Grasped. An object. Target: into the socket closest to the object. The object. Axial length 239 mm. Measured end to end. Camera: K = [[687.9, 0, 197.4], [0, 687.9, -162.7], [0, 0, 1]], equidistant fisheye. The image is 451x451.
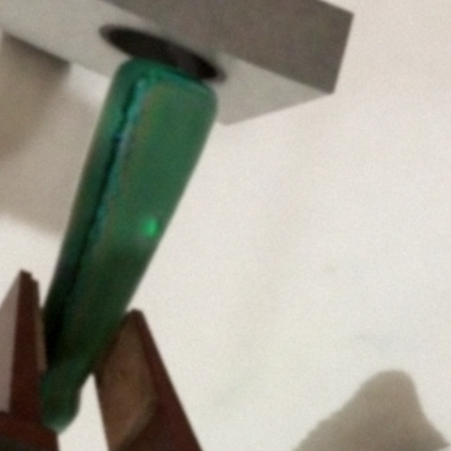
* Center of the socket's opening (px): (162, 55)
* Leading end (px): (172, 76)
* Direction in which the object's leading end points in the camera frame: [0.32, -0.78, 0.54]
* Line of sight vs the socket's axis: 75°
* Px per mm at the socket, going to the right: 3.4
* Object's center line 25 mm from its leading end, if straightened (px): (141, 158)
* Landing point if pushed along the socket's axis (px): (180, 54)
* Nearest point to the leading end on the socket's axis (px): (154, 76)
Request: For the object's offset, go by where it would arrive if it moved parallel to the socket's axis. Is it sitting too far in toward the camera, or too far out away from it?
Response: Too far in toward the camera
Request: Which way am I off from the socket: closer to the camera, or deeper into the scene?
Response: Closer to the camera.
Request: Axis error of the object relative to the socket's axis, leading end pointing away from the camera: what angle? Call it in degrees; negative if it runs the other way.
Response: 0
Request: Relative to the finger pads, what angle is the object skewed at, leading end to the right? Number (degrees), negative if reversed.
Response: 0
